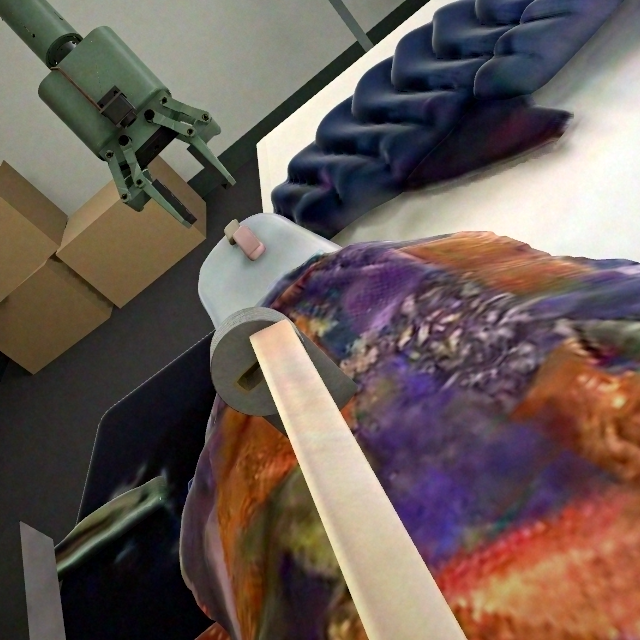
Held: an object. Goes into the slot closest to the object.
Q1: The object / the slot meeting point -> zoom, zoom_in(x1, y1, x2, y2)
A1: zoom_in(170, 260, 350, 440)
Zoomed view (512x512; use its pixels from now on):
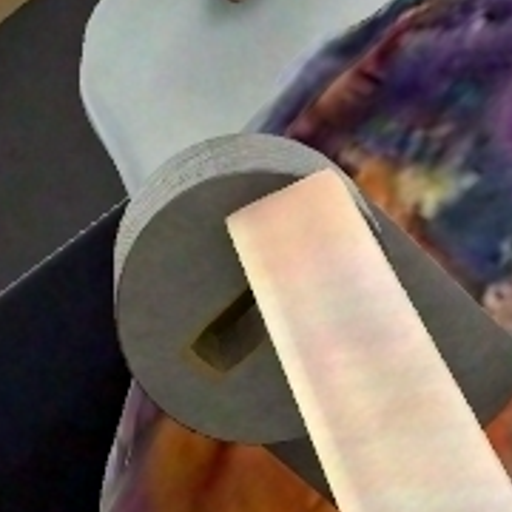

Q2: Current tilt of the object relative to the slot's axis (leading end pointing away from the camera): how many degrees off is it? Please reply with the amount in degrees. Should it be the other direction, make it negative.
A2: -10

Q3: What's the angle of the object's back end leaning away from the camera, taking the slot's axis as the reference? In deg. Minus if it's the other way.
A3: 10

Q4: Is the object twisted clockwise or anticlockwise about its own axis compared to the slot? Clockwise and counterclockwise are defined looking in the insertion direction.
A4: clockwise

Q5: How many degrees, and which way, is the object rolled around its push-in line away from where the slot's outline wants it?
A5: 20° clockwise.

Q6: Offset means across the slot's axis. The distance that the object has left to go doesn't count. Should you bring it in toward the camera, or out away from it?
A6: Out away from it

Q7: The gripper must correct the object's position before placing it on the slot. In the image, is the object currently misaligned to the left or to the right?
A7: To the right

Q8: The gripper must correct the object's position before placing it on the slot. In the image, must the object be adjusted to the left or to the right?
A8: To the left

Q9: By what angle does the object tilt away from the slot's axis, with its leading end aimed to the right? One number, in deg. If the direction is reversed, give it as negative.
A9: -2

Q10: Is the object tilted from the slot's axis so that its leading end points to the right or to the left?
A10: left

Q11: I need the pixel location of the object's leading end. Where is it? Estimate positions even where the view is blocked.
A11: (281, 195)

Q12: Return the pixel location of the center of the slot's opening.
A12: (260, 309)

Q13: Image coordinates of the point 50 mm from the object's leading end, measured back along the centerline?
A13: (339, 317)

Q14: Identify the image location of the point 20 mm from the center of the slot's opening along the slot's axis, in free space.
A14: (269, 342)

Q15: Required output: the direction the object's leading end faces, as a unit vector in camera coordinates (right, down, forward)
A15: [-0.24, -0.36, 0.90]

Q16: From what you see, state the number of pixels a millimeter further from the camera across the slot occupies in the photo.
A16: 5.5

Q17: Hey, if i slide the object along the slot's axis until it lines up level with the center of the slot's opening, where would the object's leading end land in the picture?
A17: (281, 194)

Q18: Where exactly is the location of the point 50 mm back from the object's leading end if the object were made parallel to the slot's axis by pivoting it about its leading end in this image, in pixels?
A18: (310, 268)

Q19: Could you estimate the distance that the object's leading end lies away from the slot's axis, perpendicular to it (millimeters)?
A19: 21.0 mm
